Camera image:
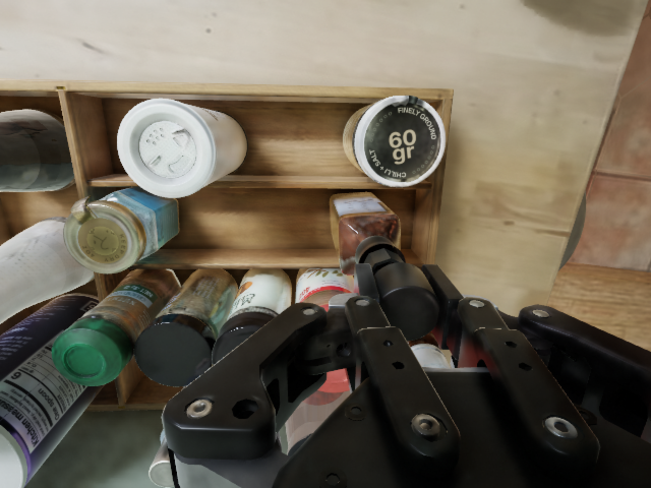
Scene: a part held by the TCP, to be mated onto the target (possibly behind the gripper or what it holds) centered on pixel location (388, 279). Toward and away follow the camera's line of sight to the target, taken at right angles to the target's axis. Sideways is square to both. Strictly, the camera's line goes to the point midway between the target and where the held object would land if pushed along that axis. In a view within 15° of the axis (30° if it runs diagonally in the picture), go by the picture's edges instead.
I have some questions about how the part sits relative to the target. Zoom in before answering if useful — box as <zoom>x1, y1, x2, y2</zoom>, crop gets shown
<zoom>330, 220, 440, 330</zoom>
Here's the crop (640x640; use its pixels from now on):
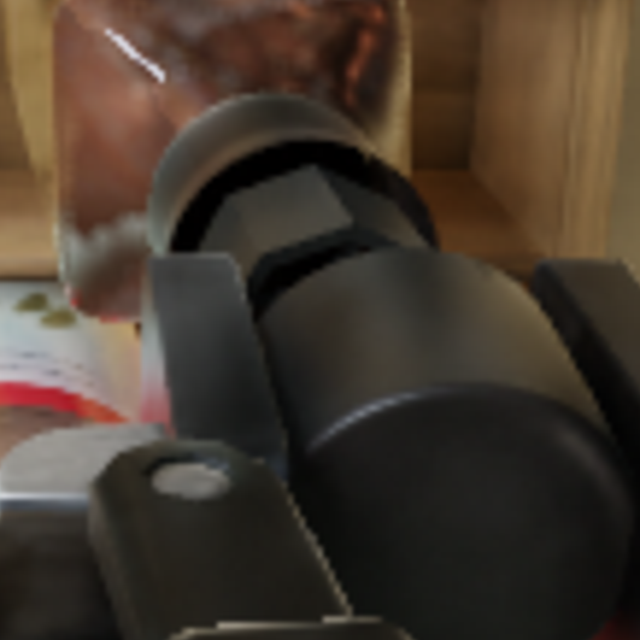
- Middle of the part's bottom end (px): [395, 395]
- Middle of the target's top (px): [338, 344]
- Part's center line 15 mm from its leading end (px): [434, 510]
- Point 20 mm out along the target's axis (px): [397, 448]
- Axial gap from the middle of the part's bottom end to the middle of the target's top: 16 mm
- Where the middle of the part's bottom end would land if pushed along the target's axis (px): [349, 319]
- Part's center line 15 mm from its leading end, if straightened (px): [448, 484]
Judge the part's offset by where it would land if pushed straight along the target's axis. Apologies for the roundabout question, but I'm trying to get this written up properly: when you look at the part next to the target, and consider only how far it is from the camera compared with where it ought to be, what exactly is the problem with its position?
It's too close to the camera
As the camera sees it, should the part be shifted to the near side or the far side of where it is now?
the far side
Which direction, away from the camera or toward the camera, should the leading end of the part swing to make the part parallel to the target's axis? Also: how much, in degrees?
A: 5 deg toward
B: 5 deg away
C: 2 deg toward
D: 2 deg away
B
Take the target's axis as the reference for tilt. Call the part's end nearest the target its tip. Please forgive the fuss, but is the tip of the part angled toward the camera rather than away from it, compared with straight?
Yes
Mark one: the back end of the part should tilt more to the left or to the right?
right
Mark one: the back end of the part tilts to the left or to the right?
left
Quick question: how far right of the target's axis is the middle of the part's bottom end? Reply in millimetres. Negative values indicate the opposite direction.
2
